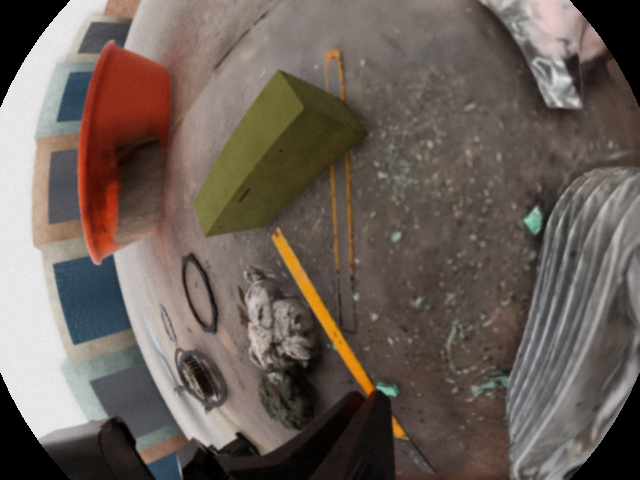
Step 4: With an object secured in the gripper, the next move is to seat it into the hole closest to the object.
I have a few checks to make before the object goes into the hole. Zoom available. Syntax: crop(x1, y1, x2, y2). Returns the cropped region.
crop(180, 150, 380, 350)
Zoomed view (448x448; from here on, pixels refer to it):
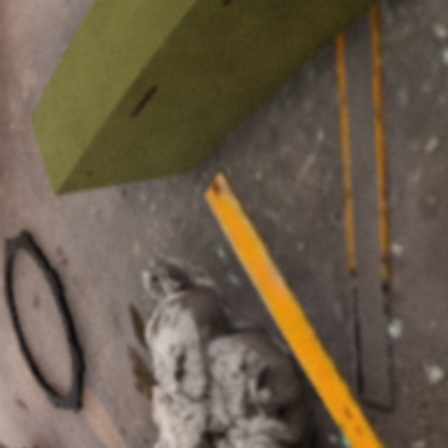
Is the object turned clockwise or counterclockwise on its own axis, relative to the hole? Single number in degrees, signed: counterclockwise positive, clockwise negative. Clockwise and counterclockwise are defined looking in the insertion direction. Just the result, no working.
13
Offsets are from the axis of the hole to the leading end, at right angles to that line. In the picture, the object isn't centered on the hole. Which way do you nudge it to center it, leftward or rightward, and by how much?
Leftward, 8 mm
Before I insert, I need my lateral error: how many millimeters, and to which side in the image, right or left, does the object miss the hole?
8 mm, right
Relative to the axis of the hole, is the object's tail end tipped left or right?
right
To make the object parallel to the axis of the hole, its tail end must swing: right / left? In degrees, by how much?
5 degrees left
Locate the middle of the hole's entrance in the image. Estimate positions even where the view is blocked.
(143, 102)
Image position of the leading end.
(213, 182)
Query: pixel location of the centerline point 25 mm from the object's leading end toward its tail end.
(270, 282)
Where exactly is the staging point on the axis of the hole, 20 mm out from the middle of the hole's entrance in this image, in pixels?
(173, 176)
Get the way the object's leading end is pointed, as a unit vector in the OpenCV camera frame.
[-0.51, -0.85, 0.16]
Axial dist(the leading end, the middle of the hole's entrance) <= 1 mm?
no
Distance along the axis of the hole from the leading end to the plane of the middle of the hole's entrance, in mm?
25 mm
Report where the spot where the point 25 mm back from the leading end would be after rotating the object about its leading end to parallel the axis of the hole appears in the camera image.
(261, 286)
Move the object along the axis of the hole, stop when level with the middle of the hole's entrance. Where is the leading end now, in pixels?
(172, 88)
